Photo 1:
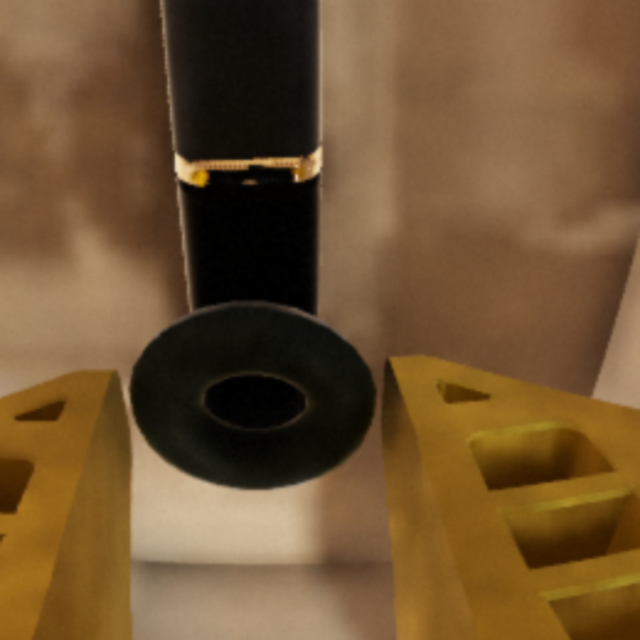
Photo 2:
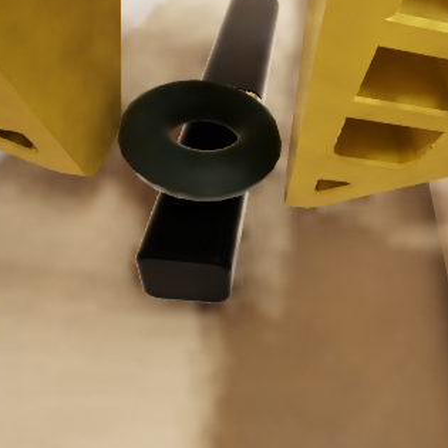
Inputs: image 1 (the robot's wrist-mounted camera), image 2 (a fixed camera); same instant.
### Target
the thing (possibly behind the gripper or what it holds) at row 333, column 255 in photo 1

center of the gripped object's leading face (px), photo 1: [253, 382]
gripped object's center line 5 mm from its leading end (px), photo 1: [254, 415]
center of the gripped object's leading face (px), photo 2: [204, 150]
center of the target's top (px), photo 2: [210, 156]
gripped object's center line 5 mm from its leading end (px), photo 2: [204, 128]
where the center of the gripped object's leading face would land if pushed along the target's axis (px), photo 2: [205, 168]
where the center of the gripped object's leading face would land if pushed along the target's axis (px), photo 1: [252, 353]
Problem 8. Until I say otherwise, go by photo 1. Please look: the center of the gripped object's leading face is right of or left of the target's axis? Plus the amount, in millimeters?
0 mm
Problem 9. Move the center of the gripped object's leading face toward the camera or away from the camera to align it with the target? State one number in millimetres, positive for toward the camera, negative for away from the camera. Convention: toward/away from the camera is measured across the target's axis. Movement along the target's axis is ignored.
3
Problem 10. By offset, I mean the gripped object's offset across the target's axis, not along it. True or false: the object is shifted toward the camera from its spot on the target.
False
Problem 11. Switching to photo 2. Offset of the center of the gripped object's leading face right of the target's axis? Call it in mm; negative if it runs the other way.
-1
